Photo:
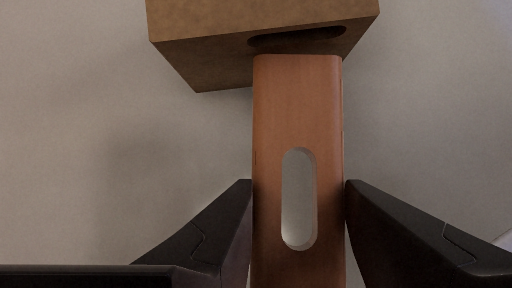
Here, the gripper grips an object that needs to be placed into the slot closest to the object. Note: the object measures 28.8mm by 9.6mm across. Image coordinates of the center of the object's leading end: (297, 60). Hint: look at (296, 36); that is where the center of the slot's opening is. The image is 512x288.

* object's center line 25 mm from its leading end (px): (297, 135)
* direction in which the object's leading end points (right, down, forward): [0.01, -0.99, 0.14]
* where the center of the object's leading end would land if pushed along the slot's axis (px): (295, 48)
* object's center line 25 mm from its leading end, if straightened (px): (306, 135)

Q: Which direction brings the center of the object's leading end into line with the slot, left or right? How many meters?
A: 0.001 m right

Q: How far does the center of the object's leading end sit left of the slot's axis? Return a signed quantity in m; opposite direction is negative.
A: 0.001

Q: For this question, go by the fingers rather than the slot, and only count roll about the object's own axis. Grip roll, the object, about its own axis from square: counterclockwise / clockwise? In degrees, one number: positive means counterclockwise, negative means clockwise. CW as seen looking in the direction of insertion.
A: 0

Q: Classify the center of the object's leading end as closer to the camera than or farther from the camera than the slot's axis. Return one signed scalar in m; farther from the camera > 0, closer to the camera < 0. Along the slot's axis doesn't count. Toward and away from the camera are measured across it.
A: 0.010

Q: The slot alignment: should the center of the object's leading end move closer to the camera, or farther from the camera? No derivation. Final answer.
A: closer

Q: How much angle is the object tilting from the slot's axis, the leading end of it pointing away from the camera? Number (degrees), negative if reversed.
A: 5

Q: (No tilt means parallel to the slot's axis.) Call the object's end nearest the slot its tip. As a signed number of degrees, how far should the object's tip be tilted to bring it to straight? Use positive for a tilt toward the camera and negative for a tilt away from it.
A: +5°

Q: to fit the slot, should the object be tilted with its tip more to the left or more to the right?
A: left

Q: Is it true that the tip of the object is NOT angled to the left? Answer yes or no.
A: yes
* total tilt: 9°
